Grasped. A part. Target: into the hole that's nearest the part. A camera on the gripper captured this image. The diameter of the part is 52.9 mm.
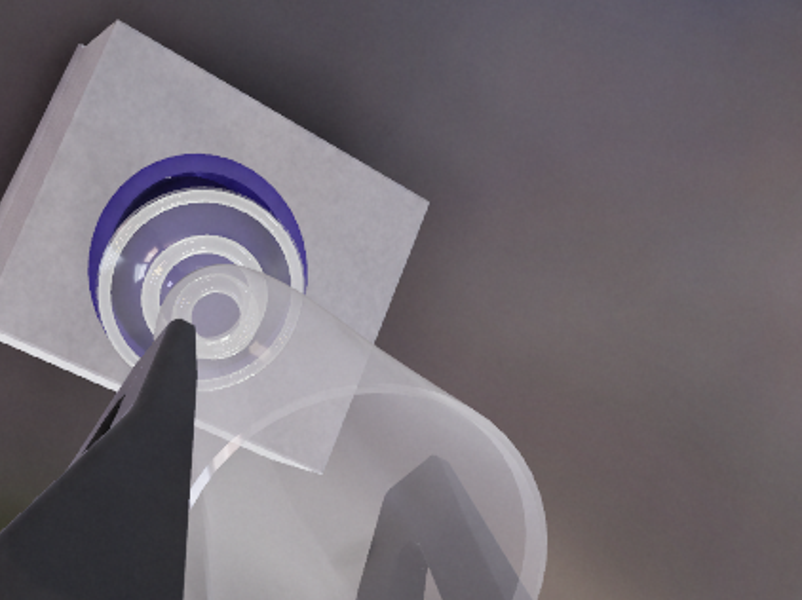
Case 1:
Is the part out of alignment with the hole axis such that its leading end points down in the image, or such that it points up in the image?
up

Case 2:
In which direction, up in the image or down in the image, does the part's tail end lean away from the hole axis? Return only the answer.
down

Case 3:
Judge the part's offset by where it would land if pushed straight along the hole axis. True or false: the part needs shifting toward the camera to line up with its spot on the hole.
False

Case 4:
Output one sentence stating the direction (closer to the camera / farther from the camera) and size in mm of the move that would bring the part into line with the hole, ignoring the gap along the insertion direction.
Move it 7.6 mm farther from the camera.

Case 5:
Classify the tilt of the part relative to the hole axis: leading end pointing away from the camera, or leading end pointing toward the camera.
away

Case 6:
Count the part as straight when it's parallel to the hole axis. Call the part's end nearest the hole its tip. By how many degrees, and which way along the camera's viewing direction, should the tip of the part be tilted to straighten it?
14° toward the camera

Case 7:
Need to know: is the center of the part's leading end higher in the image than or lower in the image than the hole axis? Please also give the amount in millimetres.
5.2 mm lower
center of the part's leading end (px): (201, 291)
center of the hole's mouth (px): (202, 271)
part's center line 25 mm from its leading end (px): (216, 316)
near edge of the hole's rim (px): (106, 277)
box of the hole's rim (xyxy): [106, 172, 291, 370]
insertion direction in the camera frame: [-0.41, -0.02, 0.91]
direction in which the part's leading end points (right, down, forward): [-0.18, -0.26, 0.95]
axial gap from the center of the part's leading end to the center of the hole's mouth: 17.7 mm
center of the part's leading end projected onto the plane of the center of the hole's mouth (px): (177, 292)
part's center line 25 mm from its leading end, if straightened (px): (240, 289)
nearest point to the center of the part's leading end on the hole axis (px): (227, 269)
